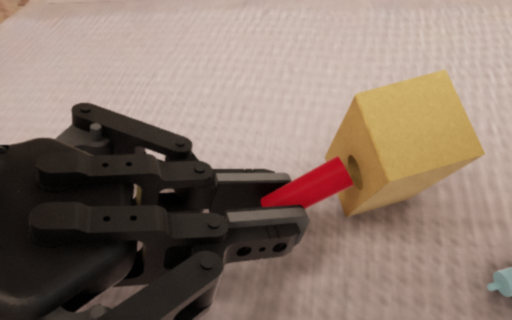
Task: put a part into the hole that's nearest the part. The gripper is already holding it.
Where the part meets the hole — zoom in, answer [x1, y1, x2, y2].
[250, 100, 390, 240]
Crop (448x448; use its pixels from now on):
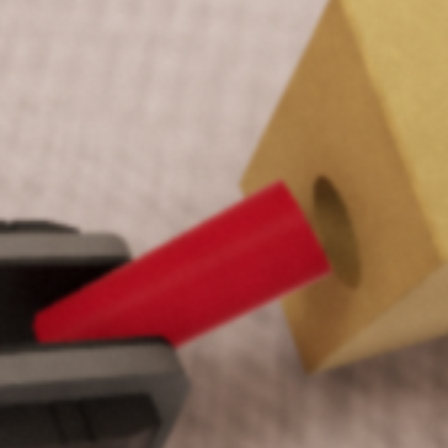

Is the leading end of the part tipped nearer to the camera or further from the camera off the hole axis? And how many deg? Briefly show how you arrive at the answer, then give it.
If it were straight, the part would be seen about 75° from end-on
It's seen about 87° from end-on
Its rear end leans 87 - 75 = 12° further from the camera, so its leading end points nearer to the camera
So: nearer, 12°

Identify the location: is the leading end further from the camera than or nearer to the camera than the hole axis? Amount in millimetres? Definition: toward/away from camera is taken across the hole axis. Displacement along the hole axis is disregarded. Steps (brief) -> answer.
Leading end at (306, 225), hole at (336, 232)
Gap along the axis ≈ 4.0 mm
Pushed straight in, it lands at (333, 217)
Its miss has a component of 1.7 px nearer to the camera
Scale that way ≈ 2.03 px/mm
Offset = 1.7 / 2.03 = 0.8 mm
So: nearer, 0.8 mm

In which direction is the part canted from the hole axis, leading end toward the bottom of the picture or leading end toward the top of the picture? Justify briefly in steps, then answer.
Leading end at (306, 225)
30 mm back along its center line: (116, 324)
If it were straight, that would be at (100, 283)
The difference has a component of 43.8 px toward the bottom of the picture
At about 7.16 px/mm, that's 43.8 / 7.16 = 6.1 mm
Its rear end leans asin(6.1 / 30) = 12° that way, so its leading end points toward the top of the picture
So: up

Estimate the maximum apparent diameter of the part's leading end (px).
108 px

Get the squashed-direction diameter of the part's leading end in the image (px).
6 px

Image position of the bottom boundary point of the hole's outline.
(353, 290)

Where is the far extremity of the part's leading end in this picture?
(302, 224)

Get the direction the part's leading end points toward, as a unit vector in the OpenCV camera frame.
[0.87, -0.47, -0.12]

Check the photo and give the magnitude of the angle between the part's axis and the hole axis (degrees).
17°
